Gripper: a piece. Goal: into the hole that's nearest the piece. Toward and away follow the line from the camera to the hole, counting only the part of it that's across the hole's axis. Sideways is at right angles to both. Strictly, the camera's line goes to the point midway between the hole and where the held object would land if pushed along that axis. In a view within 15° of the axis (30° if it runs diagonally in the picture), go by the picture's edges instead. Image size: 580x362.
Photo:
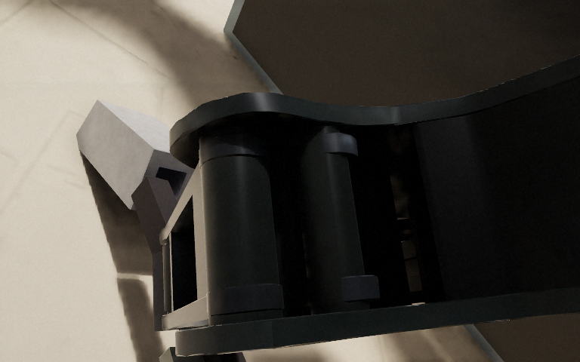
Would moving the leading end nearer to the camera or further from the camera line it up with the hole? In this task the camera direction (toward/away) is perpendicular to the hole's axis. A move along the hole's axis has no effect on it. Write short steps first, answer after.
Leading end at (149, 187), hole at (167, 185)
Gap along the axis ≈ 2.7 mm
Pushed straight in, it lands at (146, 184)
Its miss has a component of 15.6 px nearer to the camera
Scale that way ≈ 2.77 px/mm
Offset = 15.6 / 2.77 = 5.6 mm
So: Further
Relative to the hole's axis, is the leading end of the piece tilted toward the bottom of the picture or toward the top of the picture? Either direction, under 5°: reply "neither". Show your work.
Leading end at (149, 187)
10 mm back along its center line: (159, 212)
If it were straight, that would be at (163, 202)
The difference has a component of 10.9 px toward the bottom of the picture
At about 3.64 px/mm, that's 10.9 / 3.64 = 3.0 mm
Its back end leans asin(3.0 / 10) = 17° that way, so its leading end points toward the top of the picture
So: Up
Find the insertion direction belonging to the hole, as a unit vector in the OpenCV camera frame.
[-0.60, -0.40, 0.70]
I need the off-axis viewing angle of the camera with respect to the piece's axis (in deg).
49°
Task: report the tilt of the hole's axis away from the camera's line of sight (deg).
35°
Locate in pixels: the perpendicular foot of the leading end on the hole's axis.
(171, 188)
